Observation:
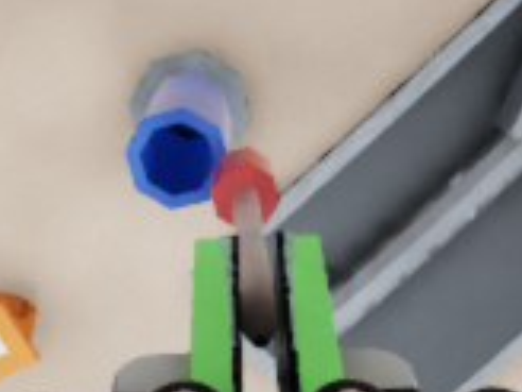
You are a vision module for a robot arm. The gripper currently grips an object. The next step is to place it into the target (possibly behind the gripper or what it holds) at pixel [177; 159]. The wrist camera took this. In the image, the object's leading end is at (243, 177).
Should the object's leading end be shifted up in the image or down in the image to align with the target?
Up

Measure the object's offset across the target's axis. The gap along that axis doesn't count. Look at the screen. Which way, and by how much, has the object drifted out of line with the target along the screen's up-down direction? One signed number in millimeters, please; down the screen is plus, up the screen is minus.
+5 mm

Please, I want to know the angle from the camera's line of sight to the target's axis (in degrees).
15

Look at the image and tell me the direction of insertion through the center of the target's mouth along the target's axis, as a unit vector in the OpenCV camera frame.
[-0.11, -0.08, 0.99]

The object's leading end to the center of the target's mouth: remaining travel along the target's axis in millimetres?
Can't tell exactly when looking along the axis: about 0 to 6 mm. A side view would help.

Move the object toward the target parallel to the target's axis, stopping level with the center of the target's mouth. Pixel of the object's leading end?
(243, 175)

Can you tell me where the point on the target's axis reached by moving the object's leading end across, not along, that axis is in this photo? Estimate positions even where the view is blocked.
(176, 162)
